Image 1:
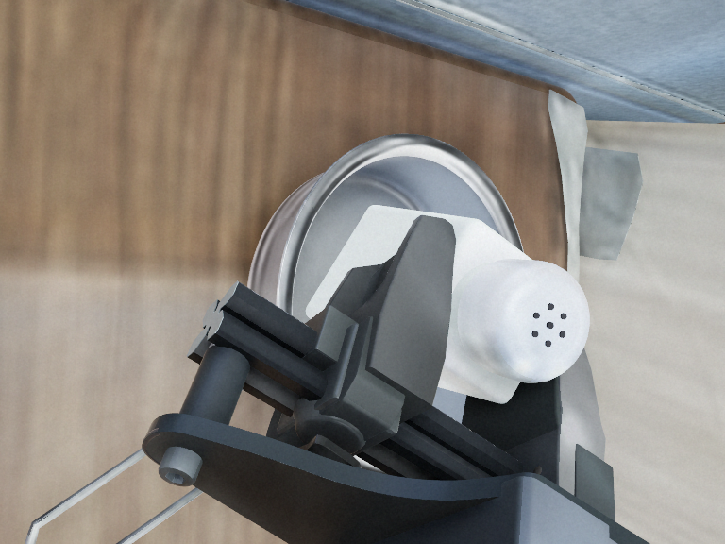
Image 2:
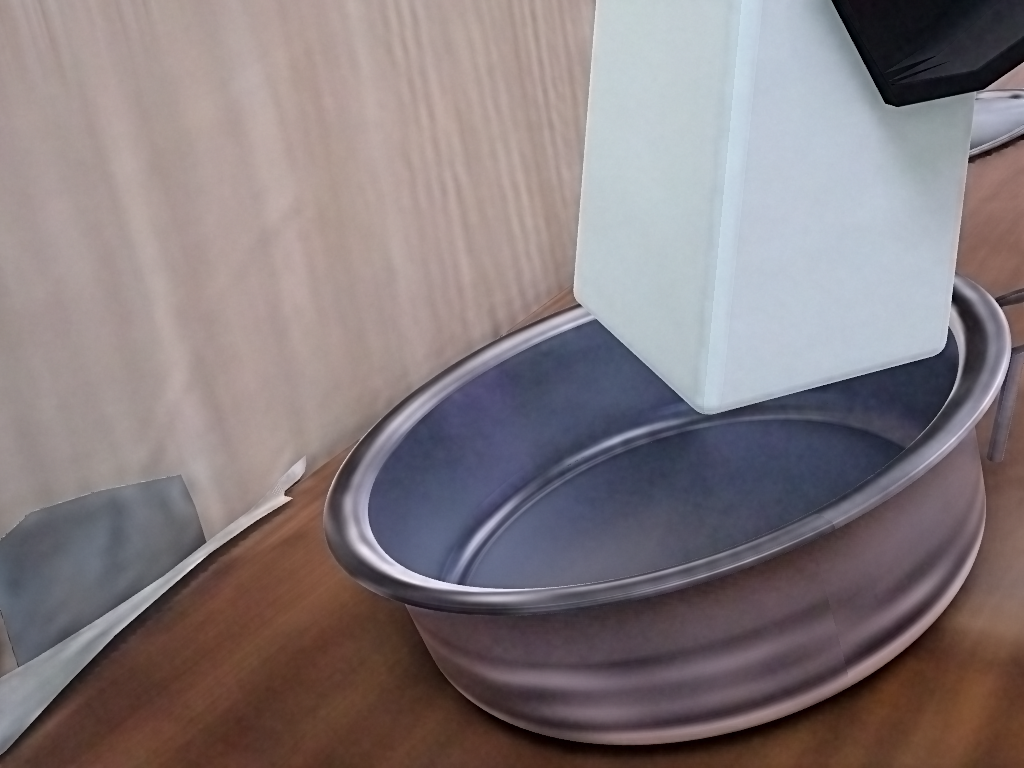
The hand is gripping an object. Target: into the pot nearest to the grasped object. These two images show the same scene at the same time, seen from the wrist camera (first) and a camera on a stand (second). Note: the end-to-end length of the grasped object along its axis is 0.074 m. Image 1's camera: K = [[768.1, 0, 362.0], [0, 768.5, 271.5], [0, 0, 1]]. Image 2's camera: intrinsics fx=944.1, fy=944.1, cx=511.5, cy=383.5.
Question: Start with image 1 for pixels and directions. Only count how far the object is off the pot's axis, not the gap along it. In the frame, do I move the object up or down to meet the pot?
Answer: down

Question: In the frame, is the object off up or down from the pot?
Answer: up

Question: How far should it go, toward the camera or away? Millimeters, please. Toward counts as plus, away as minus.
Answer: -24.0 mm

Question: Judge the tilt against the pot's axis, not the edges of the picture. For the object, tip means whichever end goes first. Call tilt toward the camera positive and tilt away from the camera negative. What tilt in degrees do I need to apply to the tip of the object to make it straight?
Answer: +19°

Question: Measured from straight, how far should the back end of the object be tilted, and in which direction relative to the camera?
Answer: 19°, away from the camera

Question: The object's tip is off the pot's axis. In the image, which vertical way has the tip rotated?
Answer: Up

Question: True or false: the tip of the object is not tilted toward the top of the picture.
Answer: False
